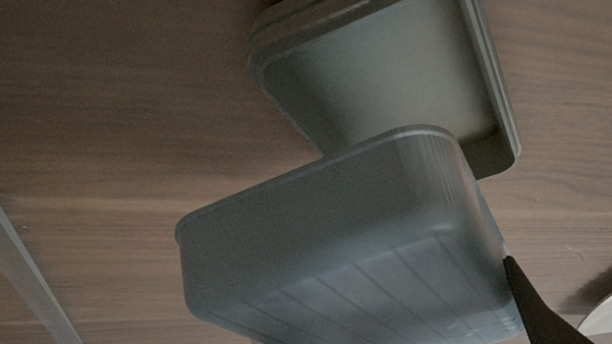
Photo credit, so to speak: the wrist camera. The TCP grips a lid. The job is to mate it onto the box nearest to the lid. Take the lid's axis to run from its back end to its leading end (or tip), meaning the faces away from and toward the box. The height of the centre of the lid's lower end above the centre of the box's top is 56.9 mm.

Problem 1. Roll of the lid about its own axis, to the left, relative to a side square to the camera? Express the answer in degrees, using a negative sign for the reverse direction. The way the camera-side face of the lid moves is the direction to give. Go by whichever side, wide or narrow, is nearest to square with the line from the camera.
16
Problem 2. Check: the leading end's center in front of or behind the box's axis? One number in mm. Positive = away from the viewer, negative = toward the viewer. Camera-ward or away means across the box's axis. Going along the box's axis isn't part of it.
-10
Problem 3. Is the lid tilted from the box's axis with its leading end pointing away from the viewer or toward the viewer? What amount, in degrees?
Toward, 1°
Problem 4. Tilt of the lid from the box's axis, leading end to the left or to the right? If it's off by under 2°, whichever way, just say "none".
Left
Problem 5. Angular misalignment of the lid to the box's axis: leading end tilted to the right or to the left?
Left
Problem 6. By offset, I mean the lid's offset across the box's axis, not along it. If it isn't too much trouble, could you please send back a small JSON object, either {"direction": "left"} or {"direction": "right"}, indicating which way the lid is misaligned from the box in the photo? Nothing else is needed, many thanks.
{"direction": "left"}
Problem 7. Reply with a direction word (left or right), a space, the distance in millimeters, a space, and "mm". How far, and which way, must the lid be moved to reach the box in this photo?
right 19 mm
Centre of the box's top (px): (406, 127)
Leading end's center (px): (376, 255)
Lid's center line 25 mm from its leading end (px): (392, 329)
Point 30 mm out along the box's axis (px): (419, 191)
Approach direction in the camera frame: [-0.11, -0.86, 0.50]
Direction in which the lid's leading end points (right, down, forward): [-0.17, -0.85, 0.49]
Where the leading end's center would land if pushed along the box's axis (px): (355, 120)
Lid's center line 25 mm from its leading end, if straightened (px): (387, 330)
